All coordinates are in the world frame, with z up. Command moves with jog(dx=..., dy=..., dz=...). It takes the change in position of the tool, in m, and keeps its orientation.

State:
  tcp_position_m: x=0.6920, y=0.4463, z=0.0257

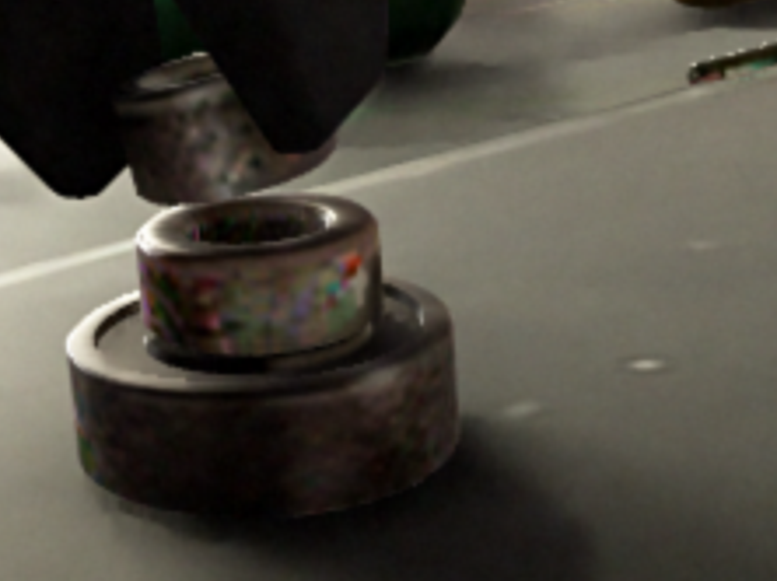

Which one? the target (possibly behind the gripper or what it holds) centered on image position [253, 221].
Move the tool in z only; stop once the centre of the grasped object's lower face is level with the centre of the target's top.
jog(dx=0.0000, dy=0.0000, dz=-0.0042)
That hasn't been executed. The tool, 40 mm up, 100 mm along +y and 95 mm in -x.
jog(dx=-0.0950, dy=0.1000, dz=0.0400)
